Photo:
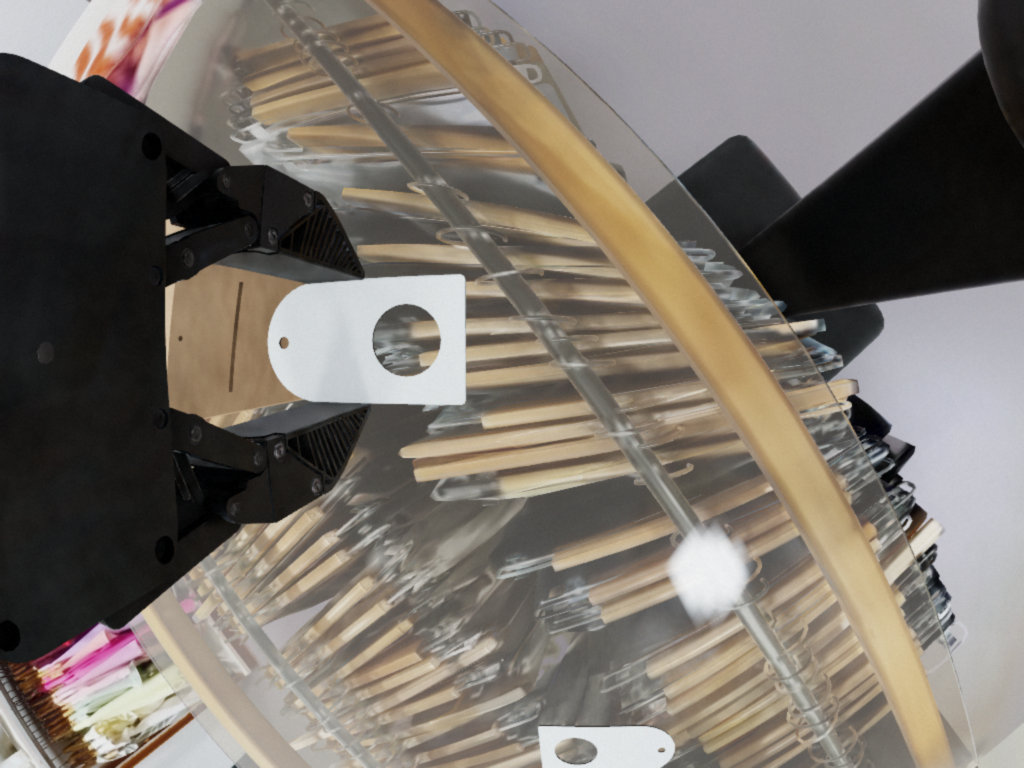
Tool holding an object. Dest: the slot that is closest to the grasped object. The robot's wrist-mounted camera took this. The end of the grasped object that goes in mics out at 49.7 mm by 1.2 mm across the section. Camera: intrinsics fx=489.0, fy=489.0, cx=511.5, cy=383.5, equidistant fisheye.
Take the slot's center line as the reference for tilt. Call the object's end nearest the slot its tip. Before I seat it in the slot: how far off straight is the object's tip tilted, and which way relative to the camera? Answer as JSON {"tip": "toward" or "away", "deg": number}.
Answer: {"tip": "toward", "deg": 5.2}

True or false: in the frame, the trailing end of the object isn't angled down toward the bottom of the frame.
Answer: True
